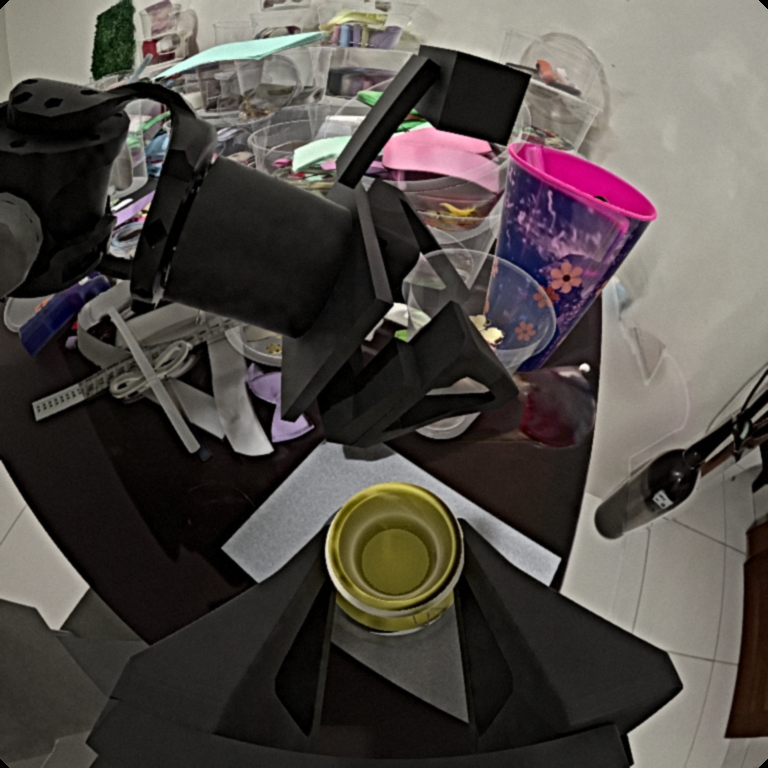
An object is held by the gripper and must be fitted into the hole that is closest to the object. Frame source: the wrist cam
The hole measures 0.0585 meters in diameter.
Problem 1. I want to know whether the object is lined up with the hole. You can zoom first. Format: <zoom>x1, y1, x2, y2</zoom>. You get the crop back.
<zoom>250, 440, 500, 690</zoom>
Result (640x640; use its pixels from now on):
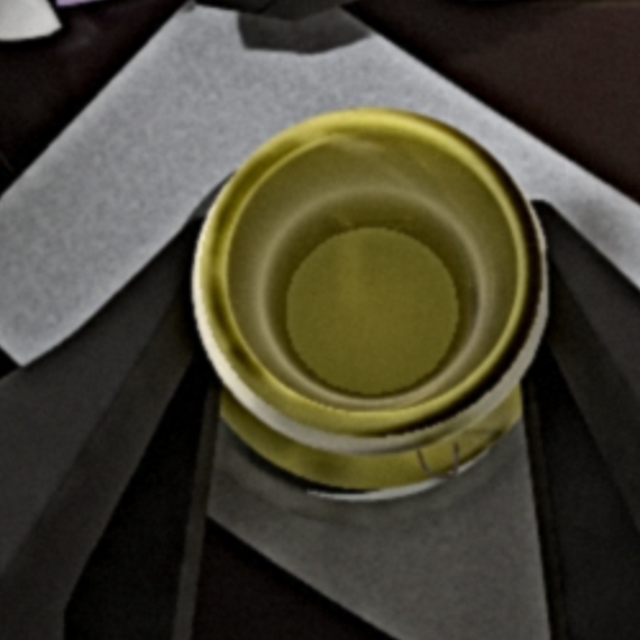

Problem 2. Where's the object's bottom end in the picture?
[371, 312]

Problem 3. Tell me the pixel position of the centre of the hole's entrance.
[364, 323]

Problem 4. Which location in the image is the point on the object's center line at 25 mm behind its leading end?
[369, 300]

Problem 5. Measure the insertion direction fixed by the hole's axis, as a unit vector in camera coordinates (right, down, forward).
[-0.11, 0.60, 0.80]

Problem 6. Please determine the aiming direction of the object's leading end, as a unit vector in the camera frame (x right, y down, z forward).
[0.04, 0.52, 0.85]

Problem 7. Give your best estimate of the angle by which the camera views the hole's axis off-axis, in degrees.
11

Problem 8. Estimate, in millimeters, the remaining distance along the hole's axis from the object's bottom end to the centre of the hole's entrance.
Hard to tell from nearly end-on: about 0 to 10 mm. A look from the side would help.

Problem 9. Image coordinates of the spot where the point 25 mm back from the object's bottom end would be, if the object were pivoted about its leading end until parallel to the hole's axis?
[398, 282]

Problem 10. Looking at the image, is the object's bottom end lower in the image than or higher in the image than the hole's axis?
Higher

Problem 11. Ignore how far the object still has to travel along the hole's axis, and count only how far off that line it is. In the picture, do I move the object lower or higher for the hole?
Move it lower in the picture.

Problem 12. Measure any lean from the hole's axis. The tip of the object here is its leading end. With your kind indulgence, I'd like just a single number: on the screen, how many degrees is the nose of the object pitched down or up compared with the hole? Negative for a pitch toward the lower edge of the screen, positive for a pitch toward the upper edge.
+6°

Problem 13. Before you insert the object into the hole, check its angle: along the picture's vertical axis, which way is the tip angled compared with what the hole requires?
Up

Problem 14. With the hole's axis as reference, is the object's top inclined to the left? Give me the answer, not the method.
Yes

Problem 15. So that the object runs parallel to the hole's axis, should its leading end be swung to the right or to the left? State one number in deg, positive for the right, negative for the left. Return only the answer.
-9
